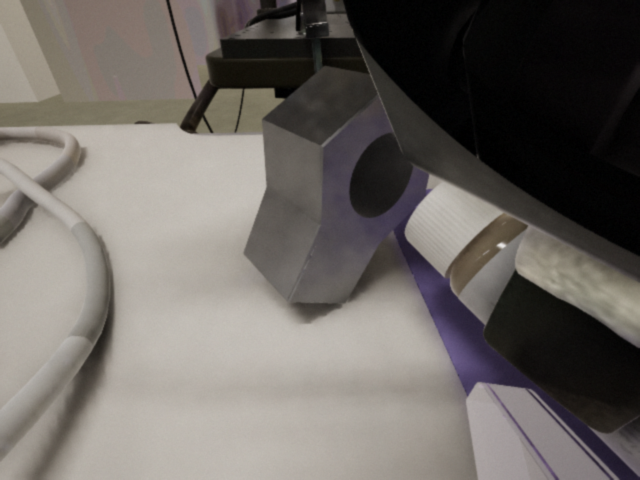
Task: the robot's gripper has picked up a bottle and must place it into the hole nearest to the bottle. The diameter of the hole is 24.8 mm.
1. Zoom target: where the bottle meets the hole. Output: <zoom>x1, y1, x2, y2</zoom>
<zoom>300, 50, 630, 380</zoom>
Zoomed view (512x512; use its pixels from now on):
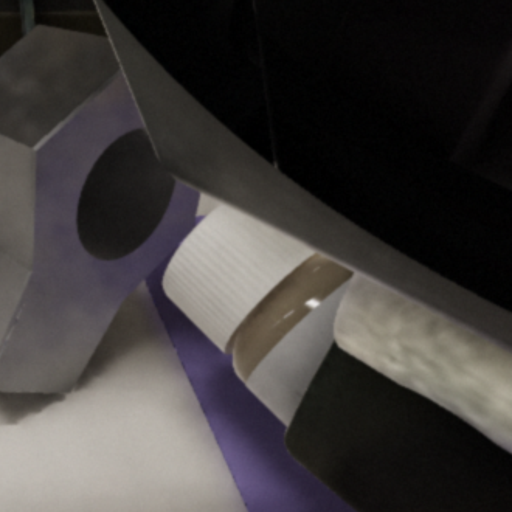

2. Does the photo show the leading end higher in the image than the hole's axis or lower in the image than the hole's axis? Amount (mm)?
0.9 mm lower

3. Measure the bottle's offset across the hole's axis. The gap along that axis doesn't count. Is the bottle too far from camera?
No

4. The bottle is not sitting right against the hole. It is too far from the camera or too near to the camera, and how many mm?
Too near to the camera, by 1.6 mm.

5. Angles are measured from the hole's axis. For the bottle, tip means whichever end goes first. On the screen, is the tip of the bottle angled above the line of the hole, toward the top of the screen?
Yes

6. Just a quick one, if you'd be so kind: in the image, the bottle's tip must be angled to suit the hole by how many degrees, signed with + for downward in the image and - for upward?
+14°

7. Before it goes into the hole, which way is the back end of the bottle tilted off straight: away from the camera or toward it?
The back end is tilted 9° away from the camera.

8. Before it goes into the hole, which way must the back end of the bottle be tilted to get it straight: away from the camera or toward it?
The back end must be tilted 9° toward the camera.

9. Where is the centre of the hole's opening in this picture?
(129, 197)

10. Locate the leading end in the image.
(211, 242)

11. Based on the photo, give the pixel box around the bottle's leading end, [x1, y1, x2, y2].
[159, 185, 263, 292]

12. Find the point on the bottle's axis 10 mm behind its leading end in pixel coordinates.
(262, 285)

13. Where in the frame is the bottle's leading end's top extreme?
(261, 187)

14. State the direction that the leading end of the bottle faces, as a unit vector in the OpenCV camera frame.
[-0.57, -0.67, 0.48]

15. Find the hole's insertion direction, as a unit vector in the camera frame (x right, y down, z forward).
[-0.59, -0.45, 0.67]

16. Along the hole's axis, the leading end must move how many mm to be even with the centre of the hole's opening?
19.7 mm

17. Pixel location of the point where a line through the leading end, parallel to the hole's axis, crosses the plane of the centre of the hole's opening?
(121, 200)
